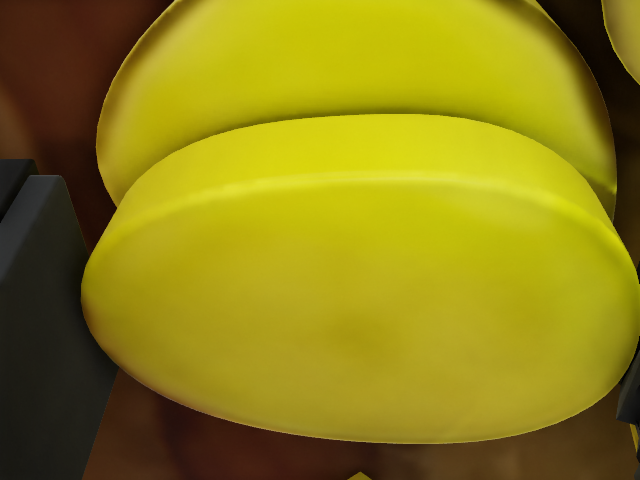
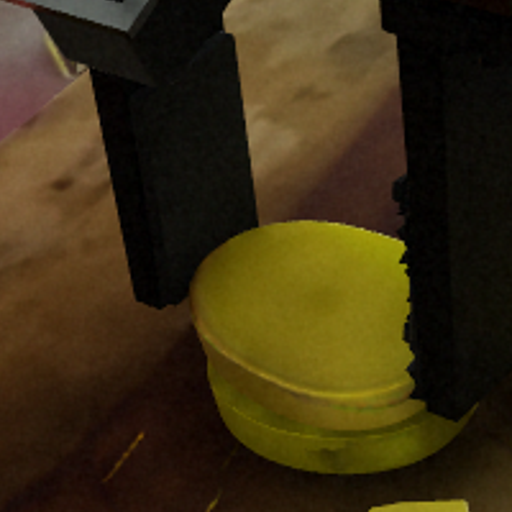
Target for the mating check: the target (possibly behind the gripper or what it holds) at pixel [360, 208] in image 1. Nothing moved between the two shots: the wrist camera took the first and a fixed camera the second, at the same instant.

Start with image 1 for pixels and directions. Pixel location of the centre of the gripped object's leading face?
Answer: (360, 262)
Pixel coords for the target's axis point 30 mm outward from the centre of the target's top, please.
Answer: (357, 443)
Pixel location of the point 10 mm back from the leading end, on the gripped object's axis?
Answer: (360, 333)
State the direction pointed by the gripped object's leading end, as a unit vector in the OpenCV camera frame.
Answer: [0.04, -0.71, 0.70]
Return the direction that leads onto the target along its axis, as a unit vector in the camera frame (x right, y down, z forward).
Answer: [0.05, -0.66, 0.75]
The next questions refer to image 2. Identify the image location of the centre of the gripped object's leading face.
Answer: (328, 343)
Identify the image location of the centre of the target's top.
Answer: (346, 341)
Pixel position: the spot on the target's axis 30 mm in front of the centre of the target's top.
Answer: (331, 209)
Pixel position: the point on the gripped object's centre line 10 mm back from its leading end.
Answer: (321, 302)
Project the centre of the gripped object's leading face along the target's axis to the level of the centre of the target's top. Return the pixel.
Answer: (330, 356)
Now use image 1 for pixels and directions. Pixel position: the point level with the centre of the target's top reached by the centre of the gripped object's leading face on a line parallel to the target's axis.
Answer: (361, 244)
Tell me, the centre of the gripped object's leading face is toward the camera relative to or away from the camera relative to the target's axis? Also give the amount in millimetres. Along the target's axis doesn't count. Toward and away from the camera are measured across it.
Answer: away, 5.2 mm
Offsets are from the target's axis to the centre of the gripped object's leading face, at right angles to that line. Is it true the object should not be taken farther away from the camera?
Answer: Yes
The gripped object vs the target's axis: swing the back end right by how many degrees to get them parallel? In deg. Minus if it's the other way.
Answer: -1
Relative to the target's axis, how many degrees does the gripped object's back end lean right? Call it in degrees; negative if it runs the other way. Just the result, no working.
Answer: 1
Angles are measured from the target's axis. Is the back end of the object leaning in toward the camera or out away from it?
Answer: away
